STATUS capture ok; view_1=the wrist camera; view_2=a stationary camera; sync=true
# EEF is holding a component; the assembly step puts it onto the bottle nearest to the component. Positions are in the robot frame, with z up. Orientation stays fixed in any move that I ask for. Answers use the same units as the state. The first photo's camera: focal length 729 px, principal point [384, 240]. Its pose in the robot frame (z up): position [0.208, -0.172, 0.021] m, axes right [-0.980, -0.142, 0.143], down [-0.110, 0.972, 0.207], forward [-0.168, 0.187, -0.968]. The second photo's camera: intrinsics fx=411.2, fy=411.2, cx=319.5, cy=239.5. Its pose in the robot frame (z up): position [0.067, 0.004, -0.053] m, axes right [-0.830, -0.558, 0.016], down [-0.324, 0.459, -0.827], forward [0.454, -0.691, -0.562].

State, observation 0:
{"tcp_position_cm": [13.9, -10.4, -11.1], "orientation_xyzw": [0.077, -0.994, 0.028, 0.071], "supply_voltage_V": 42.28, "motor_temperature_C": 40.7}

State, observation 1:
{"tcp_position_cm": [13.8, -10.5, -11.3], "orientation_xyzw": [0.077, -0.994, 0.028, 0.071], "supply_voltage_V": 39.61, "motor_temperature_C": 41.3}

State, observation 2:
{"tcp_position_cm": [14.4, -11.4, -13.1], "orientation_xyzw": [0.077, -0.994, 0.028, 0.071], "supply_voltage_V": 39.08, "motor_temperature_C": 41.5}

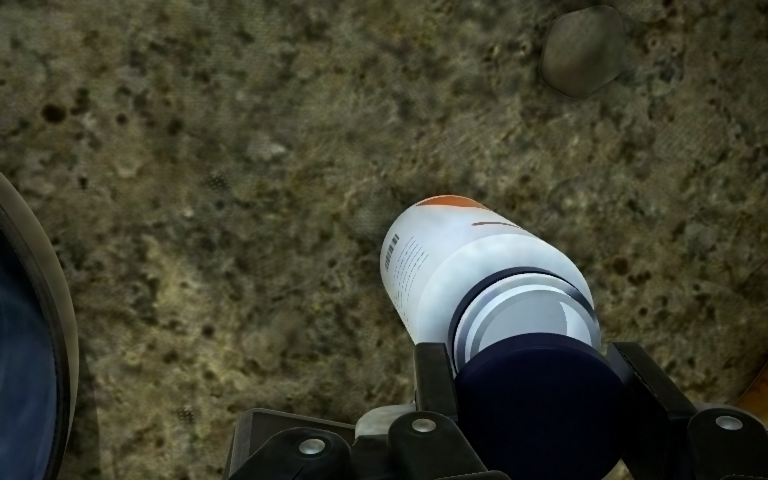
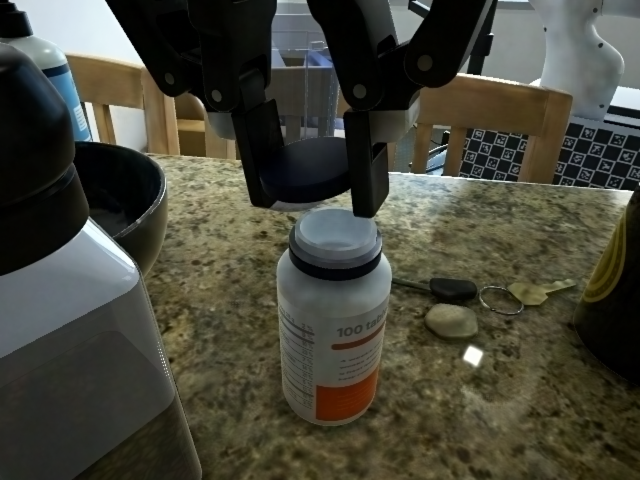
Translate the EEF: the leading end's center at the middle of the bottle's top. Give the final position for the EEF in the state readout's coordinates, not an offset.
[13.6, -11.9, -15.4]
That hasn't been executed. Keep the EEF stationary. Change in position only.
[0.0, 0.0, 0.0]
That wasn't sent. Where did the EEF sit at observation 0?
[13.9, -10.4, -11.1]
